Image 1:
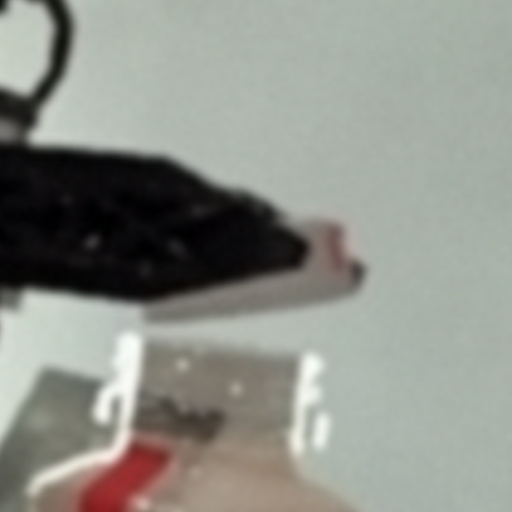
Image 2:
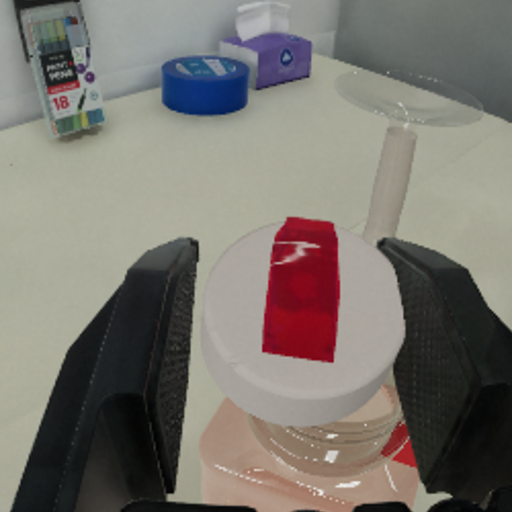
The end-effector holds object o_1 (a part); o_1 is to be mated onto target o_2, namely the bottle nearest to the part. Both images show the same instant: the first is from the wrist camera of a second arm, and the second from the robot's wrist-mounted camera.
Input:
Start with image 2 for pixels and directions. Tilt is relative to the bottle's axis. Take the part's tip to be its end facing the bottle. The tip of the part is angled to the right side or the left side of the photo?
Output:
It is angled to the left side.

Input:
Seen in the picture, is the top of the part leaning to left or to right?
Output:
right

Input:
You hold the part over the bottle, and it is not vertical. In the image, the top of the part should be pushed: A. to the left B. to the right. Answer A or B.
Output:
A

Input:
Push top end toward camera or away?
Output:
away

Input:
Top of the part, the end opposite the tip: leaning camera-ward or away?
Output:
Camera-ward

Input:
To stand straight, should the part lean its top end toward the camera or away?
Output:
away

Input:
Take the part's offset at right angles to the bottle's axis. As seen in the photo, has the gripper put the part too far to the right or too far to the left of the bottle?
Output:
It has put it too far to the left.

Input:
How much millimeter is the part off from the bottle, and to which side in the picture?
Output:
10.3 mm to the left

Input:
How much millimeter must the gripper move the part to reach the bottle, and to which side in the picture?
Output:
10.3 mm to the right
